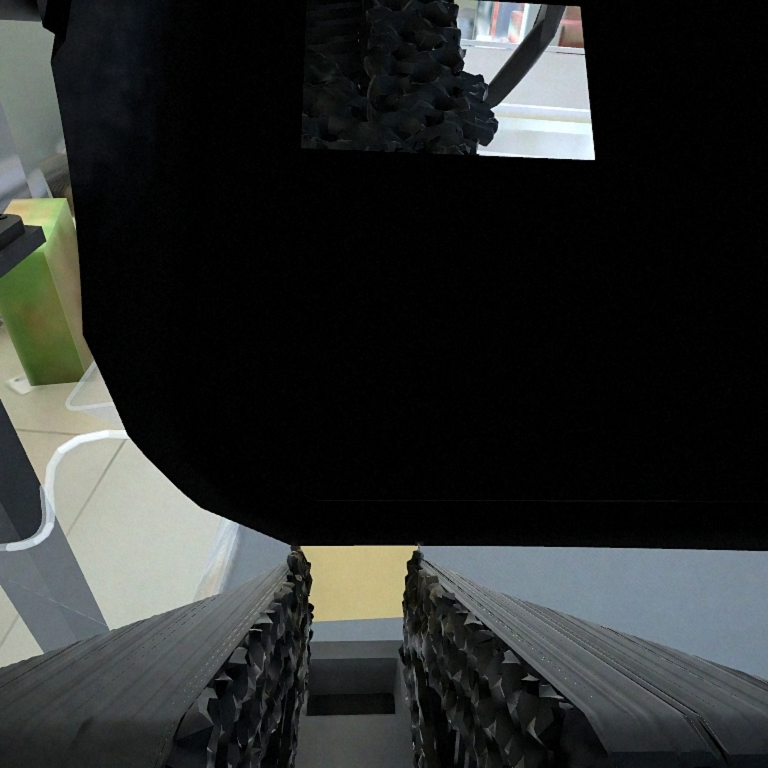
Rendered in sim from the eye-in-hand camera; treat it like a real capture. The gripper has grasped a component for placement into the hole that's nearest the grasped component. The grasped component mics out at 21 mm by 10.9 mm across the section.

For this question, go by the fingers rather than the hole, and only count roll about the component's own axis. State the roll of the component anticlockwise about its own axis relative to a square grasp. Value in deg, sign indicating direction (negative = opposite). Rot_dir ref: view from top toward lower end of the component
3.1
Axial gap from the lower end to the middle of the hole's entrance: 34.6 mm

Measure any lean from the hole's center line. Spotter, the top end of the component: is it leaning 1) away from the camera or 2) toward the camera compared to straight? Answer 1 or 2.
1

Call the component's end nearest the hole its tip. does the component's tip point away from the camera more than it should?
no
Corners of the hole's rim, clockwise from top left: (305,659), (399,657), (403,713), (301,716)

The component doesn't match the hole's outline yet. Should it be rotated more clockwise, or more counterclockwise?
It should be rotated more clockwise.

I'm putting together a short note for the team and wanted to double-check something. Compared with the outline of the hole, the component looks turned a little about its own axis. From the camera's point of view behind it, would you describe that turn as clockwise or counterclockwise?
Counterclockwise
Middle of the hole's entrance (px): (352,685)
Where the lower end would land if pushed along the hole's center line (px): (352,679)
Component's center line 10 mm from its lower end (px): (356,563)
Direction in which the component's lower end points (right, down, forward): [-0.05, 0.86, 0.51]

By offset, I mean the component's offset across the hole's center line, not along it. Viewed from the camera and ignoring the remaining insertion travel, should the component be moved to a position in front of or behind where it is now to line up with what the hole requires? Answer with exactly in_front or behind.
in_front
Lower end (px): (355,598)
